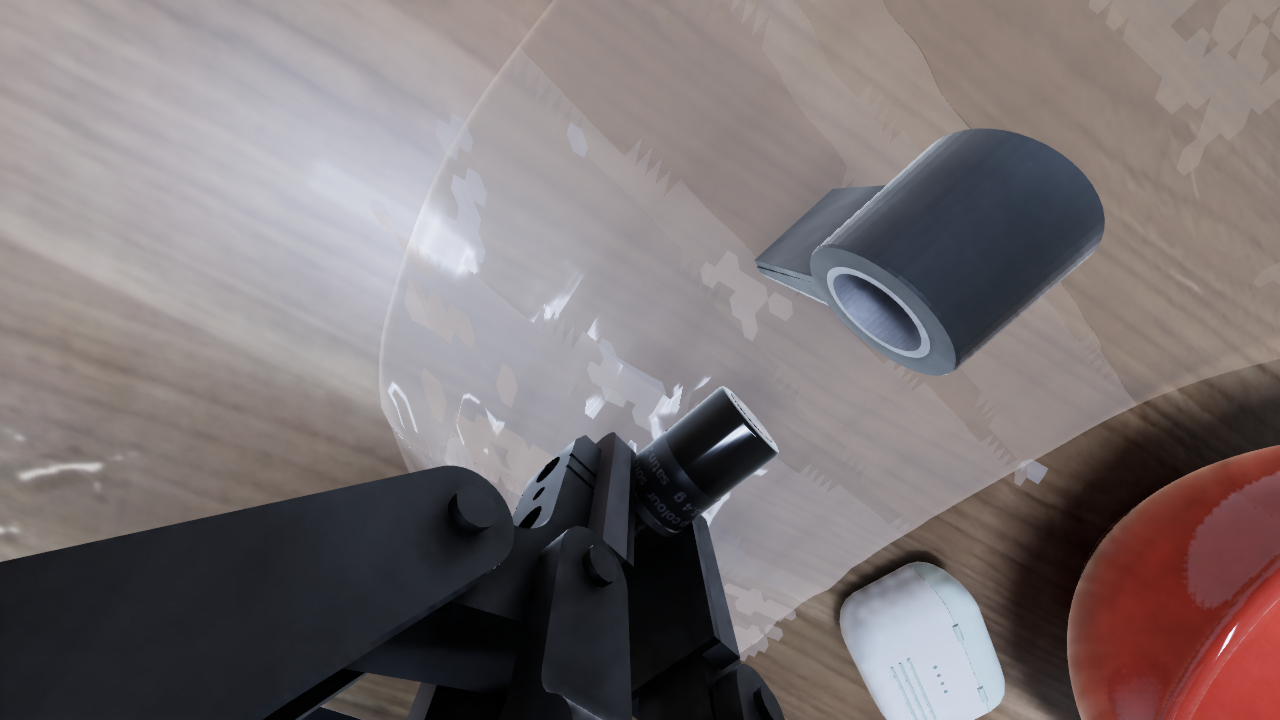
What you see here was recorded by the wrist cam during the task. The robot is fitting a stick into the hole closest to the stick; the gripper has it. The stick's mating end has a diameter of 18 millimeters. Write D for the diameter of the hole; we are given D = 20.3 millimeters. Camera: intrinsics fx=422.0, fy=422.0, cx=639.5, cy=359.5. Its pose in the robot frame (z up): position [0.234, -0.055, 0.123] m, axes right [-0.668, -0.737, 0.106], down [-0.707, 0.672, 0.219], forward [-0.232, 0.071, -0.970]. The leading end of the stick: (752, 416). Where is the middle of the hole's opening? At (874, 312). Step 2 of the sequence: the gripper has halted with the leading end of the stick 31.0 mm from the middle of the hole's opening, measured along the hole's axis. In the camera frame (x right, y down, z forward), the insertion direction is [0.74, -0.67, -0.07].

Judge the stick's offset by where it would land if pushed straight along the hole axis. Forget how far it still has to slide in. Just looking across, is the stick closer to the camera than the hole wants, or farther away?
farther away
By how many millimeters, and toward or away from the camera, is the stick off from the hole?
3.7 mm away from the camera.
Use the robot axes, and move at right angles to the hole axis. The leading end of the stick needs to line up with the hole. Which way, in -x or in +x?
+x
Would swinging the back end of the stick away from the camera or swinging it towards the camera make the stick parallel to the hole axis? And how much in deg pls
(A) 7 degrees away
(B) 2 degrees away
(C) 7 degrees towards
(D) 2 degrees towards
C
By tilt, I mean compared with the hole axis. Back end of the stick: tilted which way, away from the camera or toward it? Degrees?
Away from the camera, 7°
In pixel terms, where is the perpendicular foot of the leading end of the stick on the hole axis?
(754, 418)
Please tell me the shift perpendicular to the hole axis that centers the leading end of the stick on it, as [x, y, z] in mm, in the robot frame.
[1.5, 0.0, 3.5]
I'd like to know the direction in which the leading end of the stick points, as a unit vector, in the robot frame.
[0.02, -0.99, 0.13]
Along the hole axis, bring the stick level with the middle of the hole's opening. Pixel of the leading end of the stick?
(866, 316)
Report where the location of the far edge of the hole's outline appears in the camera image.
(860, 325)
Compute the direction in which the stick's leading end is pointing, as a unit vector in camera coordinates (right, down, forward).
[0.73, -0.65, -0.20]
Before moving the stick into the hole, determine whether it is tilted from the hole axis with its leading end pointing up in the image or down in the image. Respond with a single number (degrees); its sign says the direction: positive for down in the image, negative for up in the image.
+3
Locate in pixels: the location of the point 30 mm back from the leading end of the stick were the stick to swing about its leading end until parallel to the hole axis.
(646, 509)
